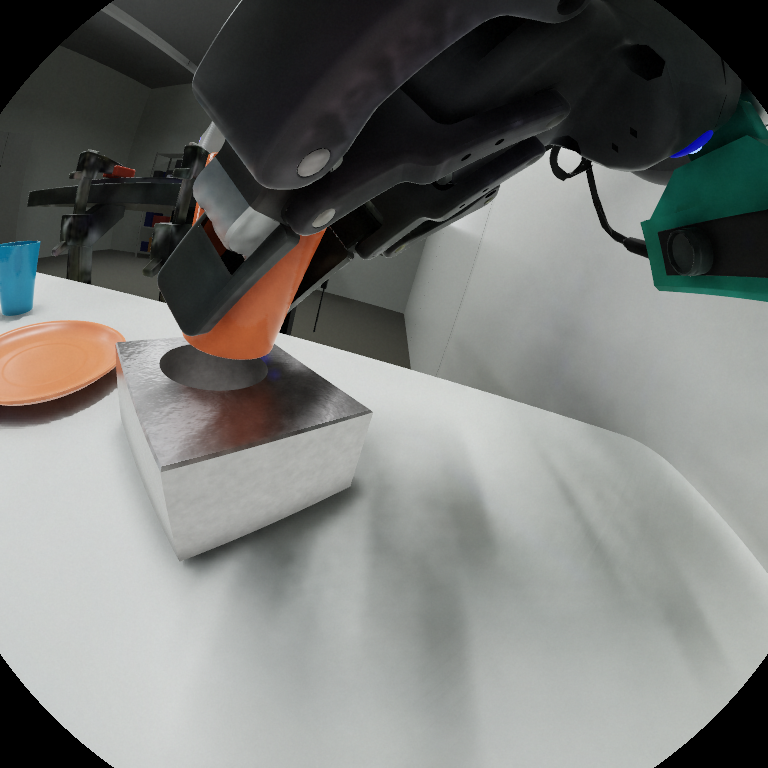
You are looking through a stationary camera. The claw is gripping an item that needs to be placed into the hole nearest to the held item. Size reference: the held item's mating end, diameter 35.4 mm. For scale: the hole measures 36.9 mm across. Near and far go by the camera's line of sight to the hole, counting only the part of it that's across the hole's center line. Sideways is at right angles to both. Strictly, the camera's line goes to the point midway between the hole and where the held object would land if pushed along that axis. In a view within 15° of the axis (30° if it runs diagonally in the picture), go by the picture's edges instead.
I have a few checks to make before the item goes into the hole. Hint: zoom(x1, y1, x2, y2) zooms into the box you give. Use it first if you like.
zoom(120, 270, 330, 480)
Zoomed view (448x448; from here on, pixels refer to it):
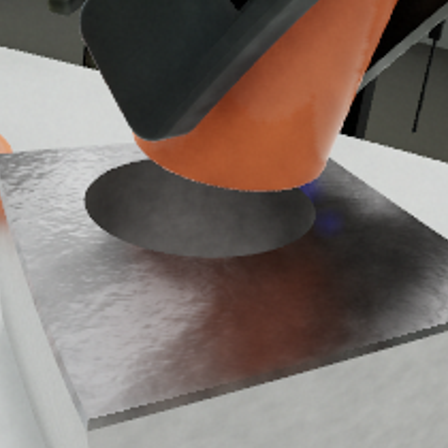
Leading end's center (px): (228, 145)
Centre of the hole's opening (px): (200, 199)
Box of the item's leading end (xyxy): [130, 106, 324, 194]
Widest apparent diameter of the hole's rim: 232 px
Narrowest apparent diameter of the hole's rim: 99 px
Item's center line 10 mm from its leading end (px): (242, 83)
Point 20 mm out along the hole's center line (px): (214, 72)
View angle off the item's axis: 67°
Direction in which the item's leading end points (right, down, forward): [-0.37, 0.85, 0.37]
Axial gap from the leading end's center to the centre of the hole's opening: 9.0 mm
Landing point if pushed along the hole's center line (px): (222, 200)
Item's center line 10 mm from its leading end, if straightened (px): (237, 81)
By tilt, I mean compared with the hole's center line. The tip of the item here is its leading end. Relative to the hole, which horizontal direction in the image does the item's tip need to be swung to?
Right
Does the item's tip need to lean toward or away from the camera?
It needs to lean toward the camera.
